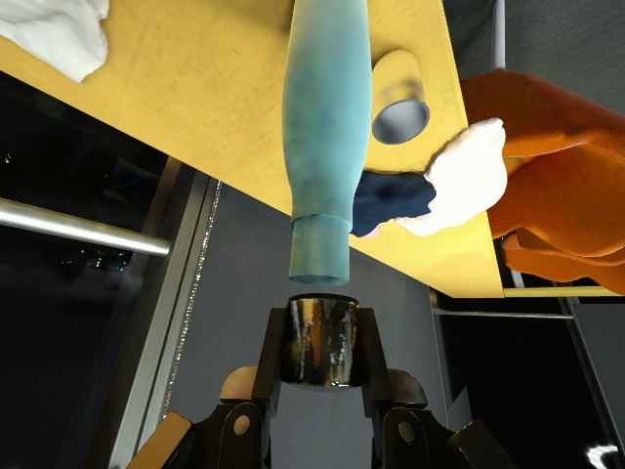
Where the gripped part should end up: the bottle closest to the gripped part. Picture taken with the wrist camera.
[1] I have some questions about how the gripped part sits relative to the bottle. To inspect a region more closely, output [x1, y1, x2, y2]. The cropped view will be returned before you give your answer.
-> [220, 230, 390, 400]
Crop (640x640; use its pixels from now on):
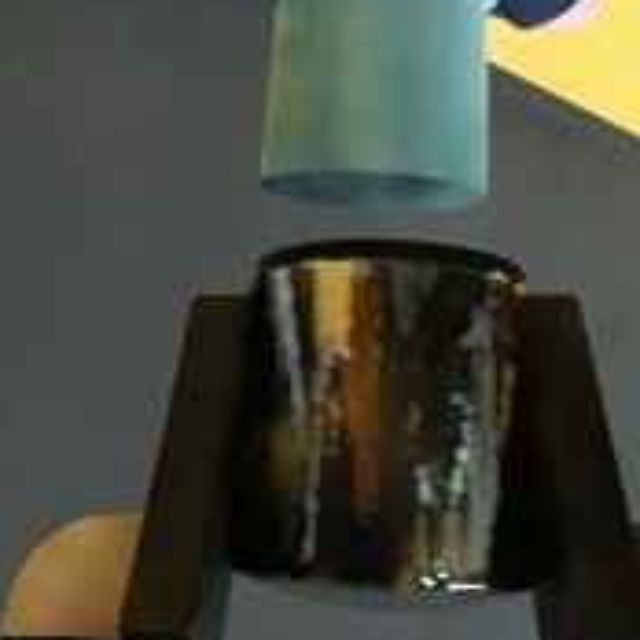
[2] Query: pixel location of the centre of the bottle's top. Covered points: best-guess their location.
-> (372, 194)
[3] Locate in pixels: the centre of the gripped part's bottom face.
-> (389, 274)
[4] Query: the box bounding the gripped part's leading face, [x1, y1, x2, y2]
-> [255, 235, 525, 303]
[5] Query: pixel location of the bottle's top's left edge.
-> (258, 188)
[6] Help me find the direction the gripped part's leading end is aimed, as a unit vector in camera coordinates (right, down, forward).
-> [0.06, -0.85, 0.52]
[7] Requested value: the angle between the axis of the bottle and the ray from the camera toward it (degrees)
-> 81°
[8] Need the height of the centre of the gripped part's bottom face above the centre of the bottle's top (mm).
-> 10.6 mm
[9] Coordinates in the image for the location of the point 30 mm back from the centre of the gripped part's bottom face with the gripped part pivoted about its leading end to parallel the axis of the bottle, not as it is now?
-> (380, 530)
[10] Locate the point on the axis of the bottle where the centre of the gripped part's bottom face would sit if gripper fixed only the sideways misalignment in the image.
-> (368, 273)
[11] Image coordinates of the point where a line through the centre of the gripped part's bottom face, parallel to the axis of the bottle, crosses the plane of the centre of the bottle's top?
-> (391, 194)
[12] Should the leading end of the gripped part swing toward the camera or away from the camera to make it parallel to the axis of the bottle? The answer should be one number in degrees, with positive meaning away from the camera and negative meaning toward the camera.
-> -10
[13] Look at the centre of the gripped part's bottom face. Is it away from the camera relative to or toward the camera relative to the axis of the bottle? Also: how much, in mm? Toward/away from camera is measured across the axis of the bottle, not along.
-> Can't tell exactly from this view: somewhere between 11.0 mm toward and 4.0 mm away. A closer look or another angle would help.
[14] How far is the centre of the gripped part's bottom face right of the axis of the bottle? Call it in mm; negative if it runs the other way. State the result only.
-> +2.8
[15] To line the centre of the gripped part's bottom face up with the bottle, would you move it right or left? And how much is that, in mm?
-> Left, 2.8 mm
